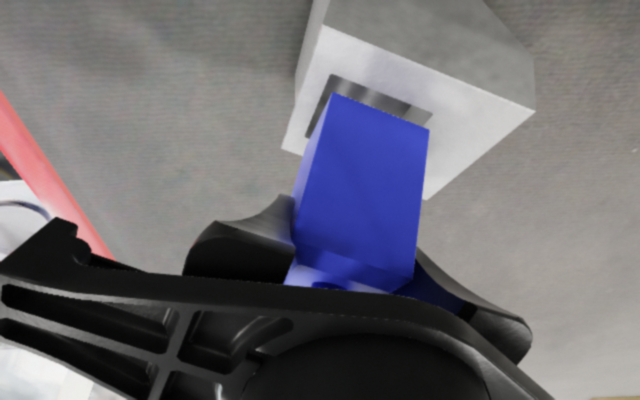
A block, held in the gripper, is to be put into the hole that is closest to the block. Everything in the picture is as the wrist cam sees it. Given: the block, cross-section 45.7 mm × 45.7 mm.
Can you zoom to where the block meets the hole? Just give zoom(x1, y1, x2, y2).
zoom(160, 20, 500, 360)
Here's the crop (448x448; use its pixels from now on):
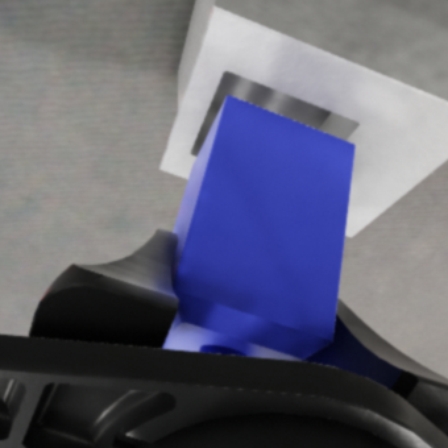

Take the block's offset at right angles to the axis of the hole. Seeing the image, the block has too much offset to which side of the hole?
The right

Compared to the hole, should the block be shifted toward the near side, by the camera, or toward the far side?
Toward the near side, 3.2 mm.

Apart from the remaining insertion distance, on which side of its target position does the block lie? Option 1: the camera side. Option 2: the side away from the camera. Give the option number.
2

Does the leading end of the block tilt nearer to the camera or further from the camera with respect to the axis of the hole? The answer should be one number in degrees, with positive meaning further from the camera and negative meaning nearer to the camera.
-1

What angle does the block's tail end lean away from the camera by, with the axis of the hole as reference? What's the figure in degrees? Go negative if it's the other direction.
1

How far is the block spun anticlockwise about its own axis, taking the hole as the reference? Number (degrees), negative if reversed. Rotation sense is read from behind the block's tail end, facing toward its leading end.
-1

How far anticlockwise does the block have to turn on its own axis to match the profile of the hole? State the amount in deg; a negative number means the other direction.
1
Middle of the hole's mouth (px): (267, 140)
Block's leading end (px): (267, 153)
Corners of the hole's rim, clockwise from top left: (224, 69), (361, 123), (300, 194), (189, 154)
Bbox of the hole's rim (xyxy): [189, 69, 361, 194]
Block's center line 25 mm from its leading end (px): (255, 211)
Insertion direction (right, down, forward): [0.22, -0.85, 0.47]
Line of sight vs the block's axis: 52°
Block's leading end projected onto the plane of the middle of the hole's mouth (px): (269, 146)
